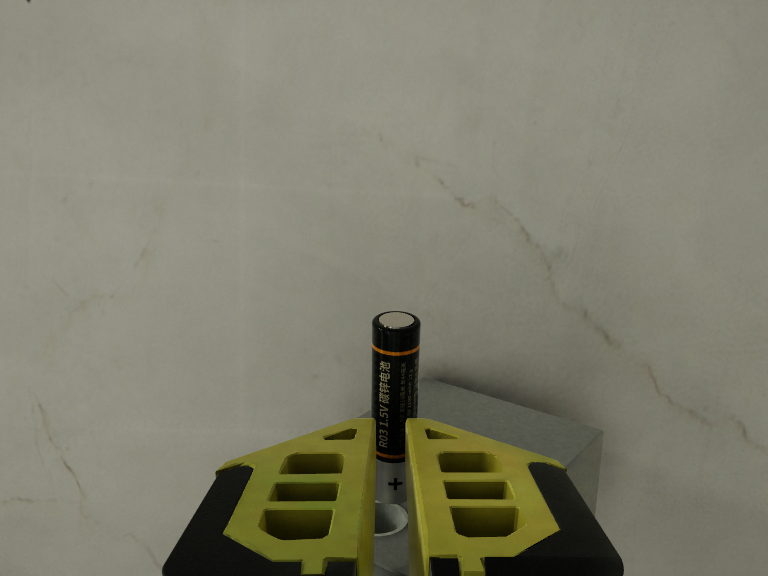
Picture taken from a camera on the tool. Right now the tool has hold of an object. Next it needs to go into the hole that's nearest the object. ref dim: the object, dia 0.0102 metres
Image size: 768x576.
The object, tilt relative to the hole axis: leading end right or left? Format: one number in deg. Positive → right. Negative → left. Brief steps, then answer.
Leading end at (392, 495)
30 mm back along its center line: (394, 381)
If it were straight, that would be at (393, 375)
The difference has a component of 0.9 px right
At about 4.63 px/mm, that's 0.9 / 4.63 = 0.2 mm
Its back end leans asin(0.2 / 30) = 0° that way
So: 0
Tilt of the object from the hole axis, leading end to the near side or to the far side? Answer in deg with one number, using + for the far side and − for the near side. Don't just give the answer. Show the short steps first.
If it were straight, the object would be seen about 58° from end-on
It's seen about 53° from end-on
Its back end leans 58 - 53 = 5° to the near side, so its leading end points to the far side
So: 5
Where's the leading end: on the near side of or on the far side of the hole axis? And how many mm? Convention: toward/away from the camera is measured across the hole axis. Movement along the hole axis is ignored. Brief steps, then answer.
Leading end at (392, 495), hole at (377, 517)
Gap along the axis ≈ 5.8 mm
Pushed straight in, it lands at (391, 517)
Its miss has a component of 0.1 px to the far side
Scale that way ≈ 2.5 px/mm
Offset = 0.1 / 2.5 = 0.0 mm
So: 0.0 mm
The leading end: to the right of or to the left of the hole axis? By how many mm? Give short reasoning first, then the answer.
Leading end at (392, 495), hole at (377, 517)
Gap along the axis ≈ 5.8 mm
Pushed straight in, it lands at (391, 517)
Its miss has a component of 14.5 px right
Scale that way ≈ 4.33 px/mm
Offset = 14.5 / 4.33 = 3.3 mm
So: right, 3.3 mm
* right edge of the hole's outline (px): (404, 517)
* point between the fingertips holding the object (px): (393, 426)
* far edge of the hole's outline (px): (377, 502)
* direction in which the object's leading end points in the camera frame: [-0.02, 0.92, 0.40]
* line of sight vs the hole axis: 56 degrees
